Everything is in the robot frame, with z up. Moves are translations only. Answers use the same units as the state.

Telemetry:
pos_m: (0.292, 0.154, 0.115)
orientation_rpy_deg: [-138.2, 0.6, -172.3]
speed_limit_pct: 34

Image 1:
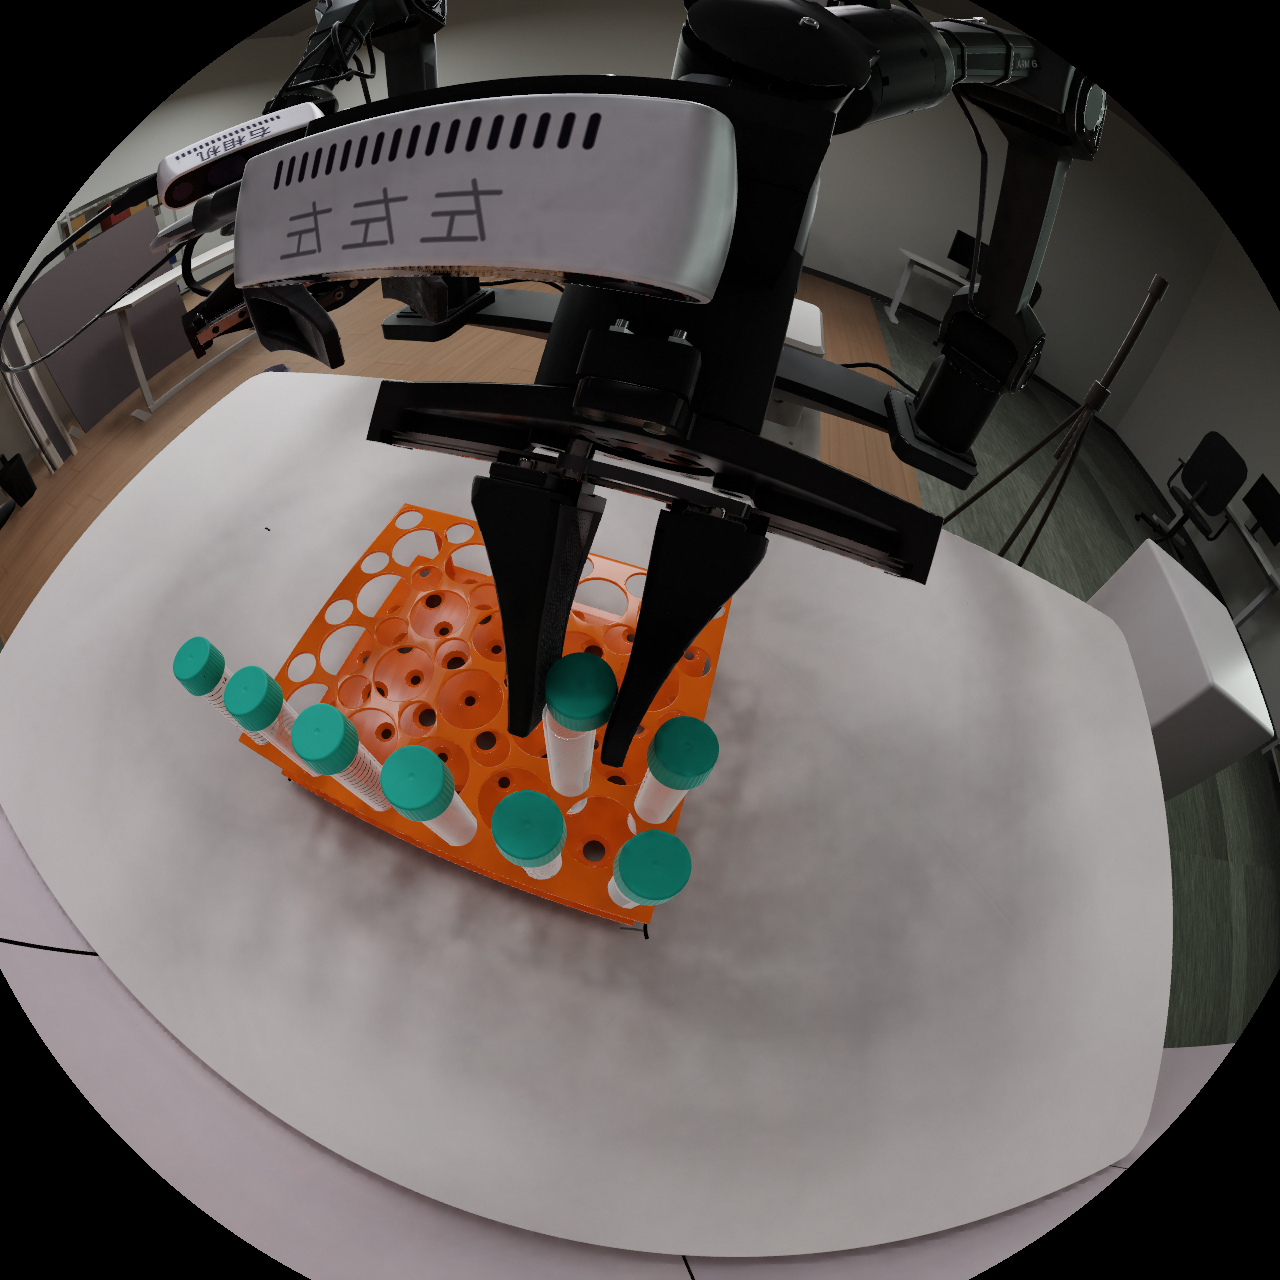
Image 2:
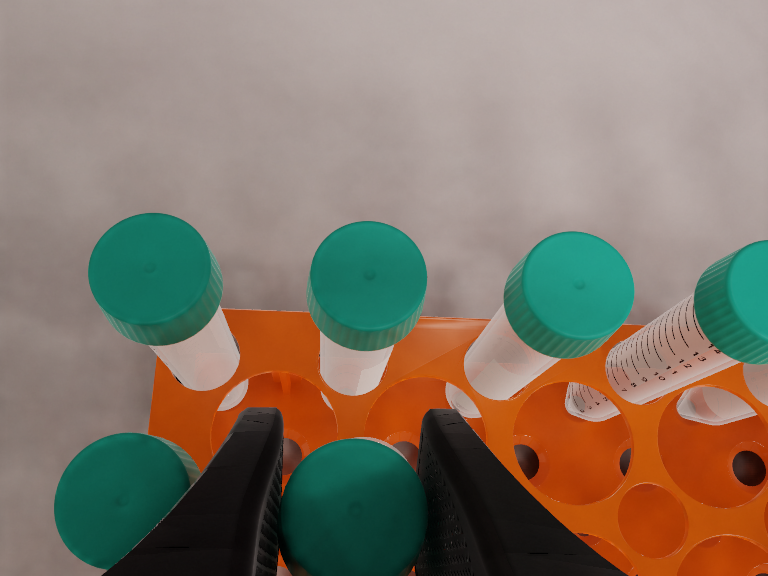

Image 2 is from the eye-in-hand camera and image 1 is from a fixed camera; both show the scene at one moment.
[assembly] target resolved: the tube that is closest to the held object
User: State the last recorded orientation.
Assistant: [-138.2, 0.6, -172.3]

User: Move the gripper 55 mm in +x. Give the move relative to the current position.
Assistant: (0.055, 0.000, 0.000)
